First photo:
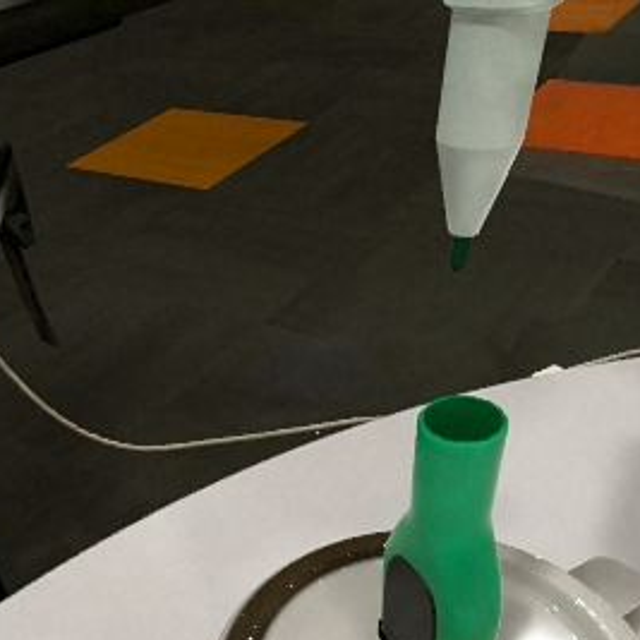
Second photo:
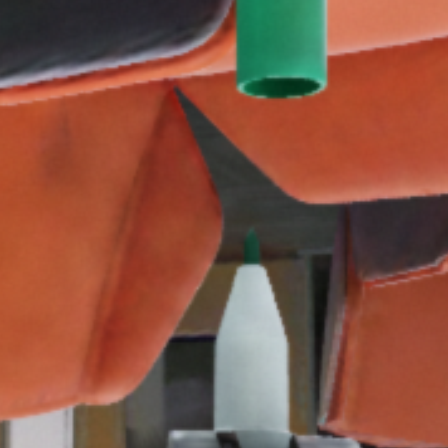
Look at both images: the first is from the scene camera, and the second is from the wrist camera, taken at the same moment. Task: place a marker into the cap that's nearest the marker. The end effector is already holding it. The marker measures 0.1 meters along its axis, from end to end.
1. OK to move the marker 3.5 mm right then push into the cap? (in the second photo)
Not yet. Swing the marker's back end 5° away from the camera, pivoting on its leading end. Then make that move, and guide it straight in.

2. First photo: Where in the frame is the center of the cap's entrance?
(462, 418)

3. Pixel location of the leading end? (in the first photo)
(455, 278)

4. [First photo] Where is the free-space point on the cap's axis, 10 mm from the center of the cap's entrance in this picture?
(472, 345)

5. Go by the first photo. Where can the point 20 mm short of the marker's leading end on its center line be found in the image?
(491, 66)

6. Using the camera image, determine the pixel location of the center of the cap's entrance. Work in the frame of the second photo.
(281, 87)

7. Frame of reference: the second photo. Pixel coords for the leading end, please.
(251, 226)

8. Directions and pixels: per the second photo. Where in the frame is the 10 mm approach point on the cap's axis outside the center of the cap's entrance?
(281, 169)

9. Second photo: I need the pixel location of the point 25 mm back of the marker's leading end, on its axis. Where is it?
(251, 436)

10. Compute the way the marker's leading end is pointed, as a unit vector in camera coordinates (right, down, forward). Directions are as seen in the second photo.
[0.04, -0.98, 0.21]

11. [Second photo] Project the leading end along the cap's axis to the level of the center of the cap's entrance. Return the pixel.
(251, 87)

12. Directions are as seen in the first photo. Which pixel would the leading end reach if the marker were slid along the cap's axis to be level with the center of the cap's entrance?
(440, 407)

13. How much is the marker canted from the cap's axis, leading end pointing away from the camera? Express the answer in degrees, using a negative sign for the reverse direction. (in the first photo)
-4

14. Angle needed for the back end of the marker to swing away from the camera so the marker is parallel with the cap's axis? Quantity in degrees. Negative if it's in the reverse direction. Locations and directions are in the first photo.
-4
